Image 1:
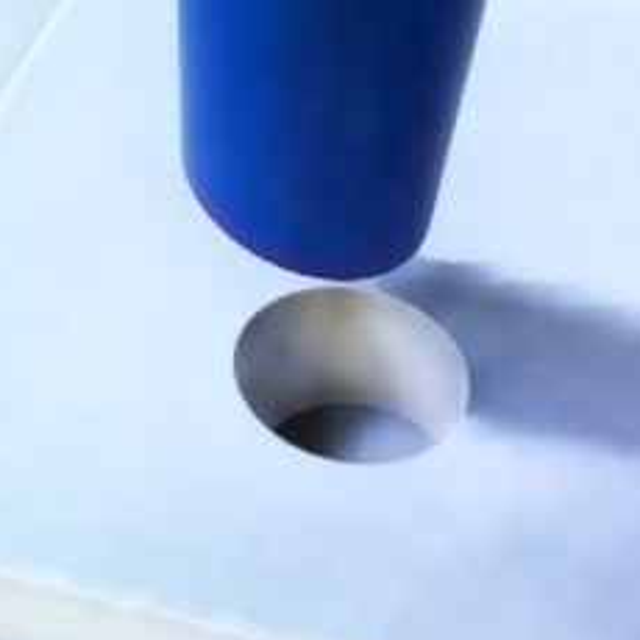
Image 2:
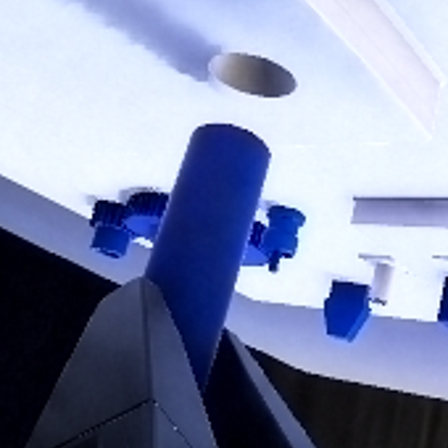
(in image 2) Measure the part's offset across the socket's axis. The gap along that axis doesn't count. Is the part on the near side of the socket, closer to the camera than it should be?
No
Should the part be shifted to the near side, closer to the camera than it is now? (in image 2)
Yes
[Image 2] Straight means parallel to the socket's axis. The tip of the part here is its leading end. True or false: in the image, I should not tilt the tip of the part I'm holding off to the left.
False
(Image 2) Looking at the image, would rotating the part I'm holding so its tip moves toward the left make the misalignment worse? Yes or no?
No
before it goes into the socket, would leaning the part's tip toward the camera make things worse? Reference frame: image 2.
no
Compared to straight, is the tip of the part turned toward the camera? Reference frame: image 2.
No
